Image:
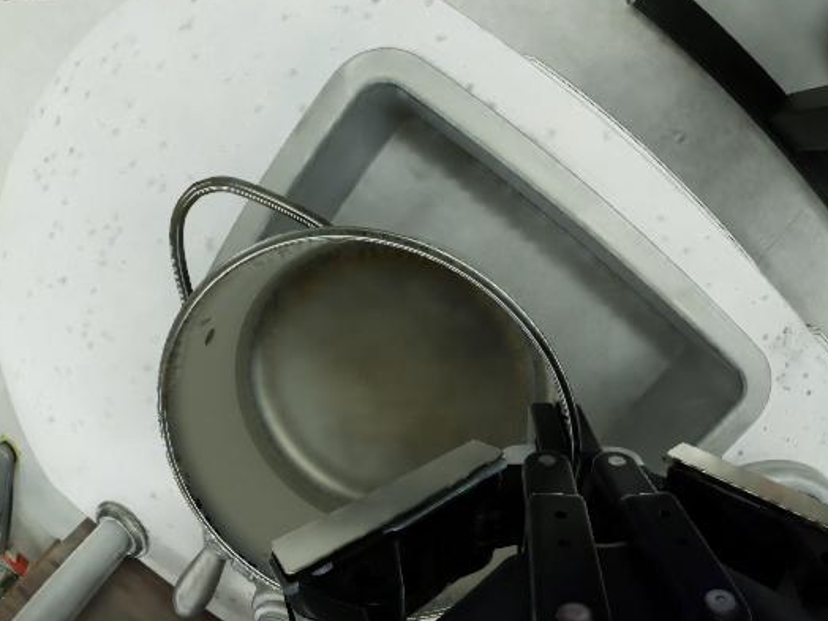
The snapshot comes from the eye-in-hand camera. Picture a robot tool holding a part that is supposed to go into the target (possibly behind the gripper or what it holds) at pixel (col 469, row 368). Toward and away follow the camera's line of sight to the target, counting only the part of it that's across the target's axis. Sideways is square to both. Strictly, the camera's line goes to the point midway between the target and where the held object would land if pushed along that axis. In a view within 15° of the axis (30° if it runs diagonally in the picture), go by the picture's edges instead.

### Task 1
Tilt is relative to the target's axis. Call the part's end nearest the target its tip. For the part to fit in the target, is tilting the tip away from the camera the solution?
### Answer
No
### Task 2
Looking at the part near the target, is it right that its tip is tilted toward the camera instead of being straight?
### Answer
No
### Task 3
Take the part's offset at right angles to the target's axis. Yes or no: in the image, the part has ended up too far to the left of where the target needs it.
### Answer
Yes
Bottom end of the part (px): (391, 384)
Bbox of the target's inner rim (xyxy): [197, 67, 754, 588]
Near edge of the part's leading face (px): (435, 256)
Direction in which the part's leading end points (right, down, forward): [0.04, -0.31, 0.95]
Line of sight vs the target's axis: 20.8°
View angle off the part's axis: 23.9°
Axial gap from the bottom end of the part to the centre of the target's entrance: 33.8 mm
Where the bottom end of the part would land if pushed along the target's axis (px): (407, 355)
